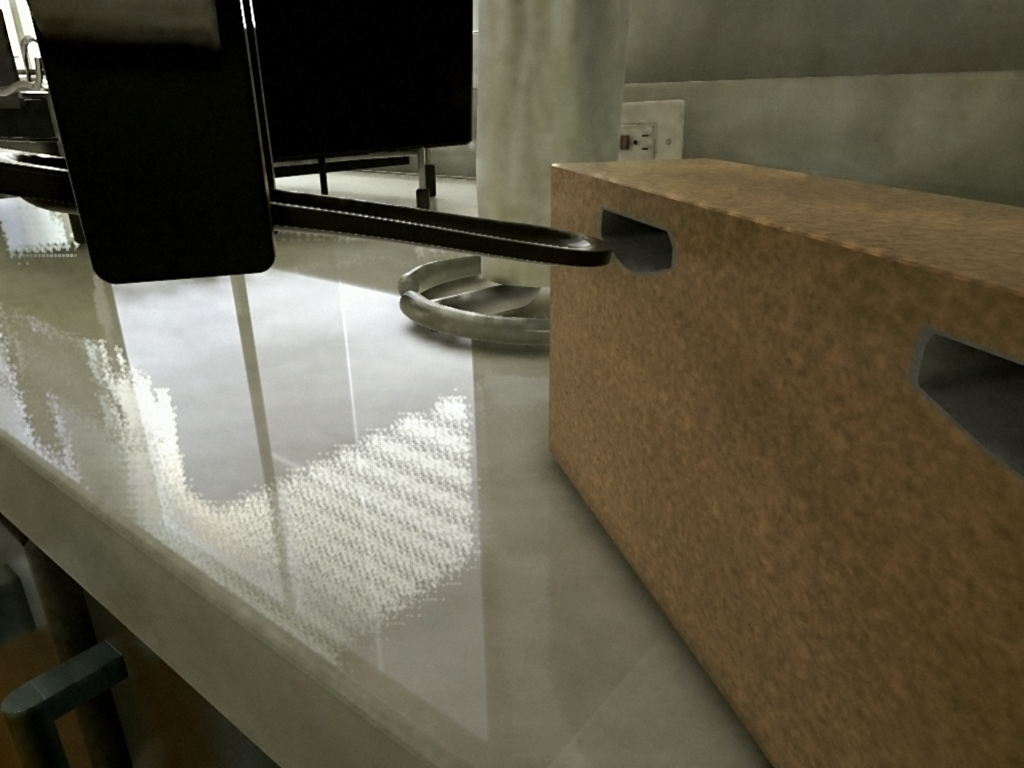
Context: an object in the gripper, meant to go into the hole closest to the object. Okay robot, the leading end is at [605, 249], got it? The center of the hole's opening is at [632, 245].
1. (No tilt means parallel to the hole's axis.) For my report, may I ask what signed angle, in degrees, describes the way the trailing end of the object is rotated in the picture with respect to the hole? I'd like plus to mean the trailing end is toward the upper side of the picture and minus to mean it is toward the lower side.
+8°
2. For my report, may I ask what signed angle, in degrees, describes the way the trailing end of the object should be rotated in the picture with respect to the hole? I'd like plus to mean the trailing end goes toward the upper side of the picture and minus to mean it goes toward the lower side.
-8°
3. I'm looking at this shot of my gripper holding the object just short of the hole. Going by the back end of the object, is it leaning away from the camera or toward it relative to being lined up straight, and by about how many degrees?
Toward the camera, 2°
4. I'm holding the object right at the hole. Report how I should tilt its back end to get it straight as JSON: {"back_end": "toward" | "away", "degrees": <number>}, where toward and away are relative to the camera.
{"back_end": "away", "degrees": 2}
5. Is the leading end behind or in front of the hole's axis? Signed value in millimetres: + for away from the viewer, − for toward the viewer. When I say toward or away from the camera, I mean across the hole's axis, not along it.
-1.0
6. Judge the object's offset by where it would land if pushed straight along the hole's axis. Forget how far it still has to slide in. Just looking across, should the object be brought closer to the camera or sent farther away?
farther away
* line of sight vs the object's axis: 66 degrees
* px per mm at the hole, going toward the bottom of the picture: 5.9
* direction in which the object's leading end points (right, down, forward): [0.95, 0.01, 0.30]
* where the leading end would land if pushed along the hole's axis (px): [635, 247]
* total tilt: 8 degrees
